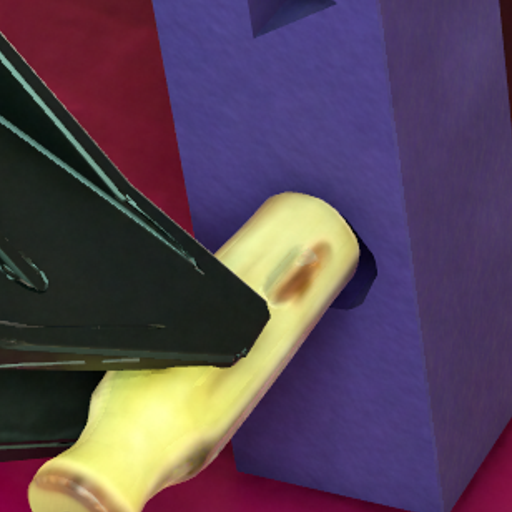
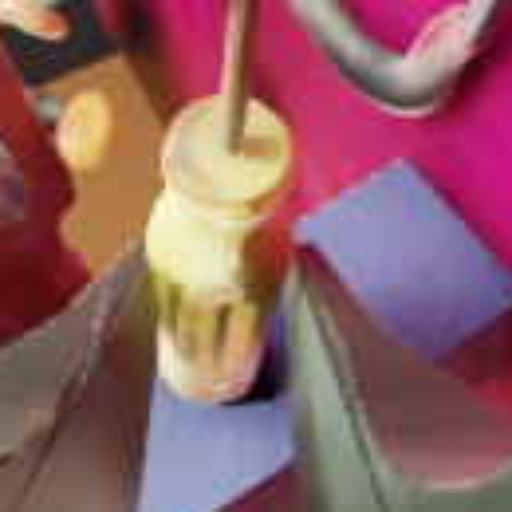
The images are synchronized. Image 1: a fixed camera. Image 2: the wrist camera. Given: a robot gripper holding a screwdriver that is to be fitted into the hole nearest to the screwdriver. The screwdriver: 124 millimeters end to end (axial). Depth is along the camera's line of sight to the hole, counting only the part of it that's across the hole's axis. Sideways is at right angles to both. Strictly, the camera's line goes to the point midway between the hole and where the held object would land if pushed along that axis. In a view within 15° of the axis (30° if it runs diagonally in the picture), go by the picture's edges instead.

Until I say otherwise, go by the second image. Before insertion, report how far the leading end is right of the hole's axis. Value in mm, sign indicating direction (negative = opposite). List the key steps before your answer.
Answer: Leading end at (209, 359), hole at (241, 352)
Gap along the axis ≈ 1.7 mm
Pushed straight in, it lands at (209, 363)
Its miss has a component of 32.4 px left
Scale that way ≈ 5.74 px/mm
Offset = 32.4 / 5.74 = 5.6 mm
Final answer: -5.6

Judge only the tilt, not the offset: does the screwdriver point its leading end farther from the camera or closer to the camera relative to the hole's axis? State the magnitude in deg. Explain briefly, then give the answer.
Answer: If it were straight, the screwdriver would be seen about 24° from end-on
It's seen about 22° from end-on
Its rear end leans 24 - 22 = 2° closer to the camera, so its leading end points farther from the camera
Final answer: 2 deg farther

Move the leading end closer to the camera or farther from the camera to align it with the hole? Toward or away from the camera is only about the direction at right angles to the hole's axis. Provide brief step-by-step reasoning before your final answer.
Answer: The second image: leading end at (209, 359), hole at (241, 352)
The first image: leading end at (314, 233), hole at (315, 255)
Let g be the gap along the axis, d the offset away from the second image's camera, and s the offset to the right in the second image
s ≈ -5.6 mm
In the second image it looks -1.0 mm out along the axis: 0.41 g + 0.91 d + 0.04 s = -1.0
In the first image it looks -2.6 mm out along the axis: 0.72 g - 0.07 d + 0.69 s = -2.6
Solving: g = 1.6 mm, d = -1.6 mm
Final answer: Farther

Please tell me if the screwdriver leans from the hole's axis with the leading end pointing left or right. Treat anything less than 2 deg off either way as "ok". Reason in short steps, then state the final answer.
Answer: Leading end at (209, 359)
50 mm back along its center line: (223, 217)
If it were straight, that would be at (190, 204)
The difference has a component of 31.6 px right
At about 7.72 px/mm, that's 31.6 / 7.72 = 4.1 mm
Its rear end leans asin(4.1 / 50) = 5° that way, so its leading end points left
Final answer: Left
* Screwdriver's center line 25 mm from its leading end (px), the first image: (228, 334)
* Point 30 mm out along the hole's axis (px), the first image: (225, 373)
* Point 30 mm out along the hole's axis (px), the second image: (236, 269)
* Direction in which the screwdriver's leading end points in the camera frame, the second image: [-0.09, 0.54, 0.83]
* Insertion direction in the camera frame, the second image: [-0.01, 0.58, 0.82]
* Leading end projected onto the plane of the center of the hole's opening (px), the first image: (319, 227)
